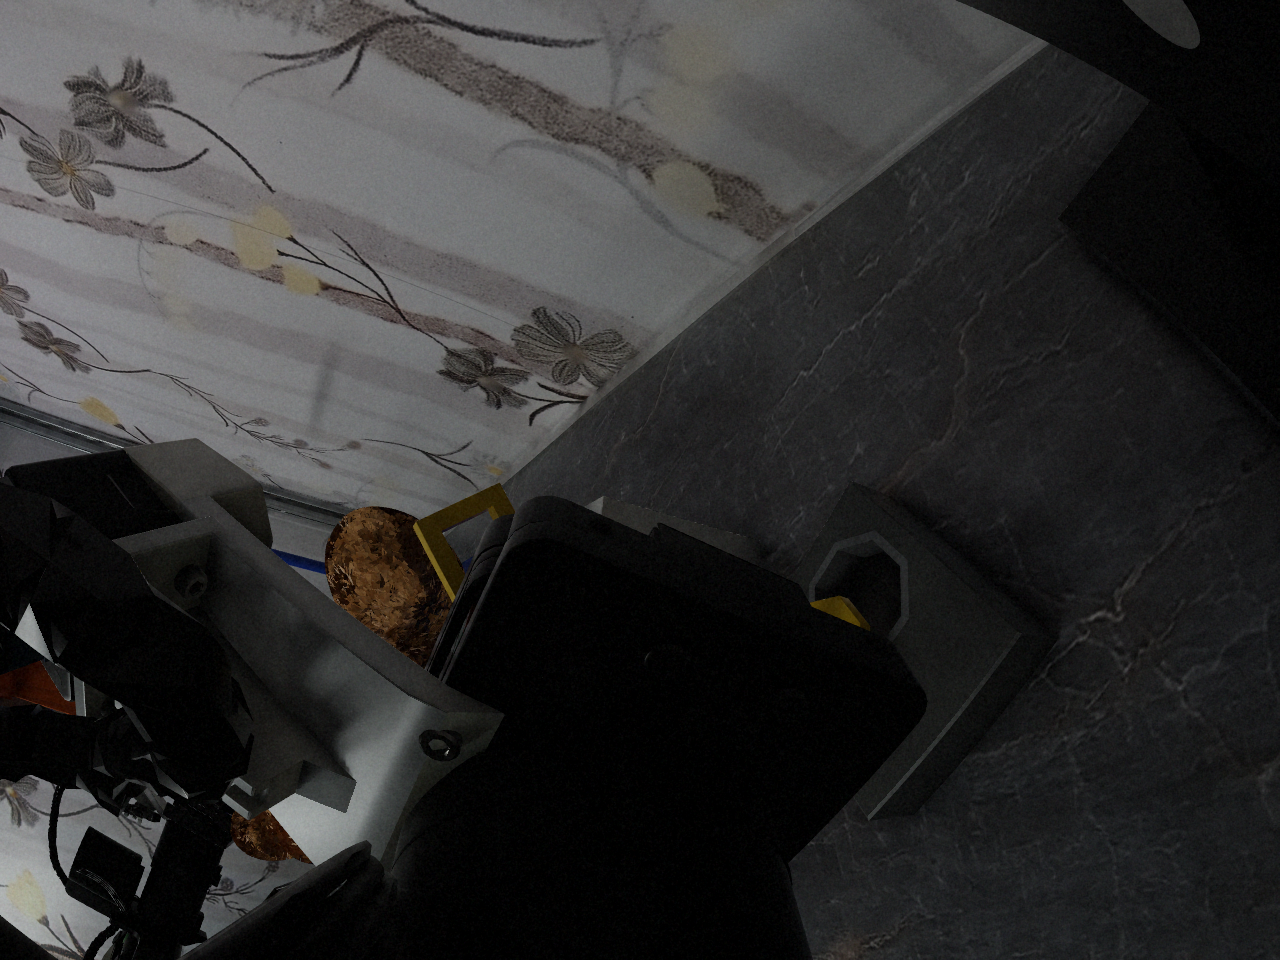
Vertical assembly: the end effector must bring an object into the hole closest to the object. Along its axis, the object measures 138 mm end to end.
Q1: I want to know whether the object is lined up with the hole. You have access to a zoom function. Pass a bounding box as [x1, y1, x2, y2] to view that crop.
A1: [640, 430, 1060, 850]
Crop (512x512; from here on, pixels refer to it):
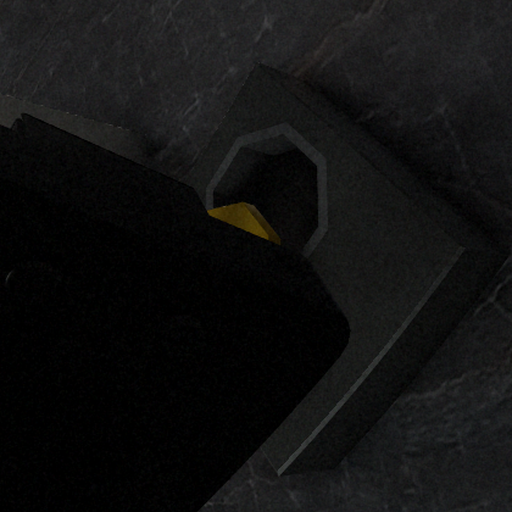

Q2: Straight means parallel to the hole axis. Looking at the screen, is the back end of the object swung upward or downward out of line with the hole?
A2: upward

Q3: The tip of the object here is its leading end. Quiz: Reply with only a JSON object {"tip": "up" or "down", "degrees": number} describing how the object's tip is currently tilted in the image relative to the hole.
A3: {"tip": "down", "degrees": 5}

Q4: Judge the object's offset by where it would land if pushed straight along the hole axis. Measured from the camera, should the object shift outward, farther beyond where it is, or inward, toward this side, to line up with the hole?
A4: Inward

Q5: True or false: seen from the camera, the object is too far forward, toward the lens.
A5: False

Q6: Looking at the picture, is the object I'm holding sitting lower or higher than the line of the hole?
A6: lower

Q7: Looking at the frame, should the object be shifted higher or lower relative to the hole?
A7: Higher

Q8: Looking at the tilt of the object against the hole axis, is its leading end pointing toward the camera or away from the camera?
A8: toward

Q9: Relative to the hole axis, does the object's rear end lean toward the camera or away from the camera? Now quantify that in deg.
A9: away, 4°

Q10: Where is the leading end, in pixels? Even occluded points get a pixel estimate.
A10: (228, 276)

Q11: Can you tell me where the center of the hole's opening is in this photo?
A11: (262, 207)

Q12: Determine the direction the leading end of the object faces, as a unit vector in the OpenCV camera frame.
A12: [0.86, 0.35, 0.36]

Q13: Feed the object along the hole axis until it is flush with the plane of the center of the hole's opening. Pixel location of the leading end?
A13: (243, 278)

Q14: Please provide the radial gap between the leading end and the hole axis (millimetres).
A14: 20 mm
